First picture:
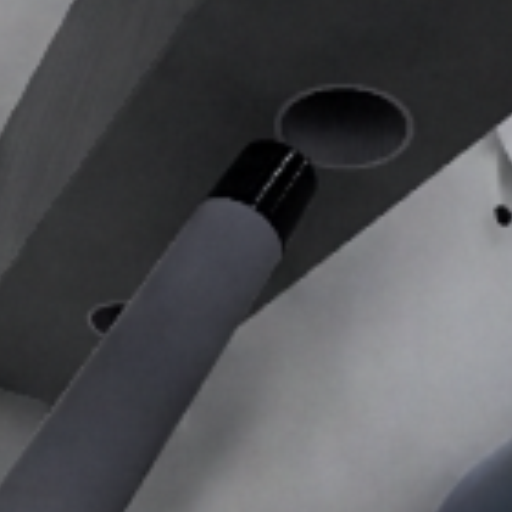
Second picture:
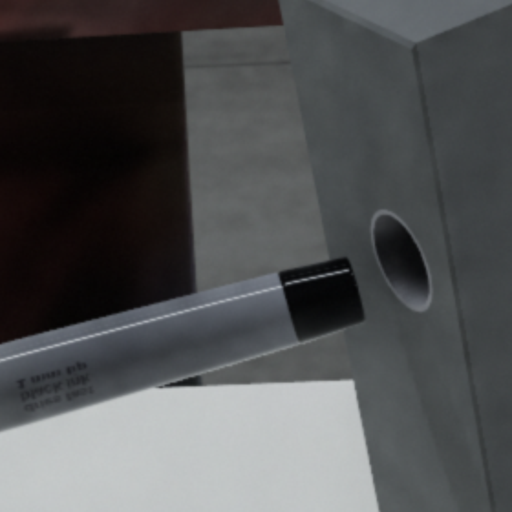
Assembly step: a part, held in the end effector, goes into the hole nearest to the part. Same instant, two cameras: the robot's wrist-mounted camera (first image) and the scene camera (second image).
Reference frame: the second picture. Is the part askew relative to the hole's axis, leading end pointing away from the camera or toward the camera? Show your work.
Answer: If it were straight, the part would be seen about 67° from end-on
It's seen about 87° from end-on
Its back end leans 87 - 67 = 20° away from the camera, so its leading end points toward the camera
So: Toward
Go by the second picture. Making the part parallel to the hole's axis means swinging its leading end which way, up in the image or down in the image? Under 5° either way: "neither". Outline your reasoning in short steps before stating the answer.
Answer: Leading end at (358, 288)
30 mm back along its center line: (133, 351)
If it were straight, that would be at (155, 379)
The difference has a component of 34.7 px up in the image
At about 7.91 px/mm, that's 34.7 / 7.91 = 4.4 mm
Its back end leans asin(4.4 / 30) = 8° that way, so its leading end points down in the image
So: Up
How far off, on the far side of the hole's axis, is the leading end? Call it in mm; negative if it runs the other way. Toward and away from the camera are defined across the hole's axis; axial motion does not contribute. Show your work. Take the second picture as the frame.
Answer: The second picture: leading end at (358, 288), hole at (401, 260)
The first picture: leading end at (281, 169), hole at (343, 128)
Let g be the gap along the axis, d the offset away from the second picture's camera, and s the offset downward in the second picture
s ≈ 1.1 mm
In the second picture it looks 6.4 mm out along the axis: 0.91 g + 0.41 d = 6.4
In the first picture it looks -5.7 mm across the axis (right is positive): -1.0 d + 0.05 s = -5.7
Solving: g = 4.4 mm, d = 5.8 mm
So: +5.8
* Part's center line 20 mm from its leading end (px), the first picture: (186, 310)
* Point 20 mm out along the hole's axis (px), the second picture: (266, 320)
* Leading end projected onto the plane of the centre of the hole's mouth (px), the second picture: (387, 275)
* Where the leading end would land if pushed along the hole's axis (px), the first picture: (286, 133)
